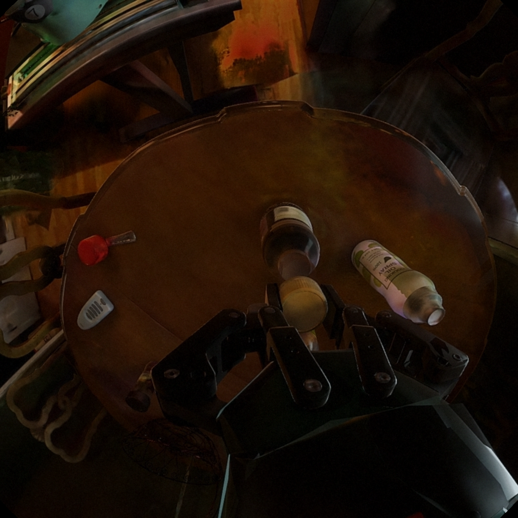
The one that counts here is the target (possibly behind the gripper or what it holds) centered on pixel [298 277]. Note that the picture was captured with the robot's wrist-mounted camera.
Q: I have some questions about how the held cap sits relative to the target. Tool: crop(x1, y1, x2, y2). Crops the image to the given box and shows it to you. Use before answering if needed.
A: crop(250, 230, 350, 330)
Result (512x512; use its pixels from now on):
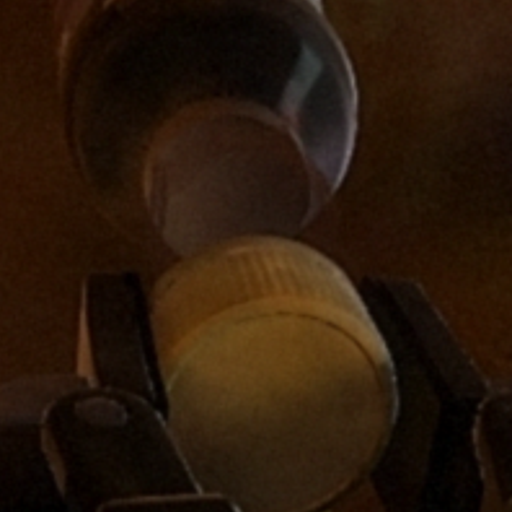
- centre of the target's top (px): [245, 242]
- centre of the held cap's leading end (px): [248, 353]
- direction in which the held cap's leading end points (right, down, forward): [0.00, -0.27, 0.96]
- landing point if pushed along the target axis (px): [239, 312]
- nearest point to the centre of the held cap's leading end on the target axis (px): [255, 278]
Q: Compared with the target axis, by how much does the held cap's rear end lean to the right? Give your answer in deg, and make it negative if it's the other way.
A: 3
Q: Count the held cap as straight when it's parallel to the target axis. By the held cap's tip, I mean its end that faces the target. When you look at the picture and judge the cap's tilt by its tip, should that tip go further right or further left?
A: The tip should go further right.
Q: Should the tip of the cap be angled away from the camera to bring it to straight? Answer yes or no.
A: no
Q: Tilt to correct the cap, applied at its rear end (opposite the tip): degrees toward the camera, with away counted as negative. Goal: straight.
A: -2°
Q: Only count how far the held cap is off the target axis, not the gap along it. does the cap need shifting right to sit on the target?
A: yes
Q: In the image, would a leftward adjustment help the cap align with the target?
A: No
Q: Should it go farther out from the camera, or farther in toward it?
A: Farther in toward the camera, 11 mm.
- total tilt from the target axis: 4°
